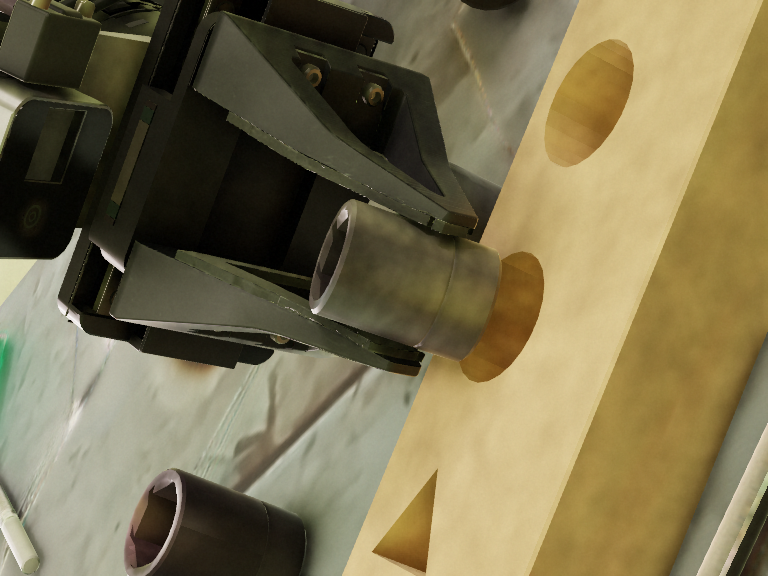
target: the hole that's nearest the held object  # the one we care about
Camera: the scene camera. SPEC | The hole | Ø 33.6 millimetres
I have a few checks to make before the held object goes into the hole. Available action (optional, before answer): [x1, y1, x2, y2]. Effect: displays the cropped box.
[230, 160, 580, 510]
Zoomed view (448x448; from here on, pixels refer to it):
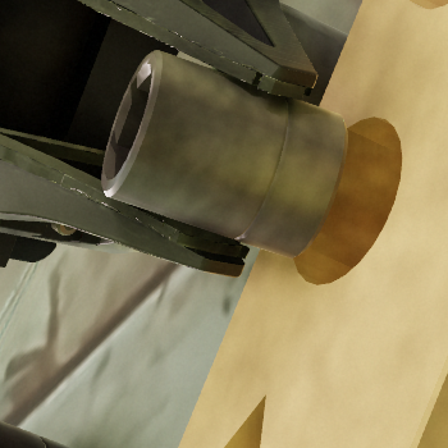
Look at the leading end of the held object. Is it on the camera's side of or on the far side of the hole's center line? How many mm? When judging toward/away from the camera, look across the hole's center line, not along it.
far side, 0.3 mm
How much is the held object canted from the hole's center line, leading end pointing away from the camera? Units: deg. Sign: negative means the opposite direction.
-14
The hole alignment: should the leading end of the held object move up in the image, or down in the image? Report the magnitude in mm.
0.0 mm
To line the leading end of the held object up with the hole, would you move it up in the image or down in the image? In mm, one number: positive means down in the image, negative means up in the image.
0.0
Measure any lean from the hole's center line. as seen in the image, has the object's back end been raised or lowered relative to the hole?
it's been lowered.
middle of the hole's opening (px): (345, 200)
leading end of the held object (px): (318, 187)
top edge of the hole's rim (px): (383, 118)
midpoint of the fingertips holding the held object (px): (255, 171)
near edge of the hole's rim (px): (387, 219)
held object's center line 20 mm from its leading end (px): (219, 153)
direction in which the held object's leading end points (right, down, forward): [0.92, 0.32, 0.22]
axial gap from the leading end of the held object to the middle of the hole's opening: 6.3 mm
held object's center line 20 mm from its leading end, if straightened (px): (231, 147)
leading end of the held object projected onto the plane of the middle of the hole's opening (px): (345, 200)
